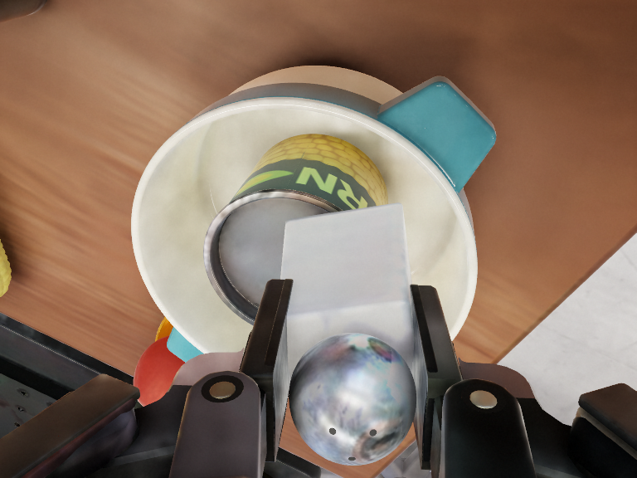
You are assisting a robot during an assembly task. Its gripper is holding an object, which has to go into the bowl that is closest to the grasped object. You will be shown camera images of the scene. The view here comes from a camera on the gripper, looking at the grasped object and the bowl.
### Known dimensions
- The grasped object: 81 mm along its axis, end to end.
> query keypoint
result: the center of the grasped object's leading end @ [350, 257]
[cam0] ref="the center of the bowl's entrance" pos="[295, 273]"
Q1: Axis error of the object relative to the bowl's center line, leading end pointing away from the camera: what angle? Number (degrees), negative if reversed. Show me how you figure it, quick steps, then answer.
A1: Leading end at [350, 257]
50 mm back along its center line: [351, 346]
If it were straight, that would be at [322, 372]
The difference has a component of 29.7 px toward the camera
At about 3.01 px/mm, that's 29.7 / 3.01 = 9.9 mm
Its back end leans asin(9.9 / 50) = 11° that way, so its leading end points away from the camera
So: 11
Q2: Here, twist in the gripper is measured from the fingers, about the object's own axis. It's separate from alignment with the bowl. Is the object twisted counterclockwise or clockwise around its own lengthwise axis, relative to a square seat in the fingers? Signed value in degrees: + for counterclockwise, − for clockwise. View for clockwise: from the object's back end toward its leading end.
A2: 11
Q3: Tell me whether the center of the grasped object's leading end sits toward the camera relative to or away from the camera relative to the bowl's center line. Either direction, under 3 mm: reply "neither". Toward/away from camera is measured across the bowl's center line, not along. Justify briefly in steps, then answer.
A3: Leading end at [350, 257], bowl at [295, 273]
Gap along the axis ≈ 8.5 mm
Pushed straight in, it lands at [354, 243]
Its miss has a component of 46.1 px toward the camera
Scale that way ≈ 2.35 px/mm
Offset = 46.1 / 2.35 = 19.6 mm
So: Toward
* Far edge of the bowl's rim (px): [263, 380]
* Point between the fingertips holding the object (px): [350, 318]
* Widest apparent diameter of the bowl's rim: 340 px
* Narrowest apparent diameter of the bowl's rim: 271 px
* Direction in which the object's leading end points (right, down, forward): [0.05, -0.38, 0.92]
